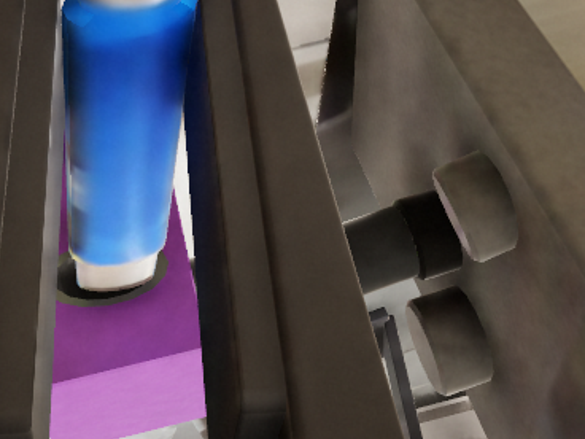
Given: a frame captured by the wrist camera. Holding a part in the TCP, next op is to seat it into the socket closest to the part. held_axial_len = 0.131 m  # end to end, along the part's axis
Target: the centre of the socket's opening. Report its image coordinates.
(104, 271)

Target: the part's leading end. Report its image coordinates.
(115, 278)

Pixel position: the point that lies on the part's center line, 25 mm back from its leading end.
(118, 237)

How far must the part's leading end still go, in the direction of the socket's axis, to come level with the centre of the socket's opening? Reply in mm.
2 mm

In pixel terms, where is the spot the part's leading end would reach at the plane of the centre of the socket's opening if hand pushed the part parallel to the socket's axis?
(117, 284)

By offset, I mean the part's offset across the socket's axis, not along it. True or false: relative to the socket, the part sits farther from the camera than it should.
False

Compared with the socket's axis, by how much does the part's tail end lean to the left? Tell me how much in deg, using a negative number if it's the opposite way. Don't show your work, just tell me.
-4

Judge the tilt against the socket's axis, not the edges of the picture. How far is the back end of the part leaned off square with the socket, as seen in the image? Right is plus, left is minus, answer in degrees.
4°

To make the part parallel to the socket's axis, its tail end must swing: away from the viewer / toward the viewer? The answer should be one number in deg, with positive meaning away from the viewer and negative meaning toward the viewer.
13

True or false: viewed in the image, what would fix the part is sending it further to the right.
False

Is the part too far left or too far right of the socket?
right
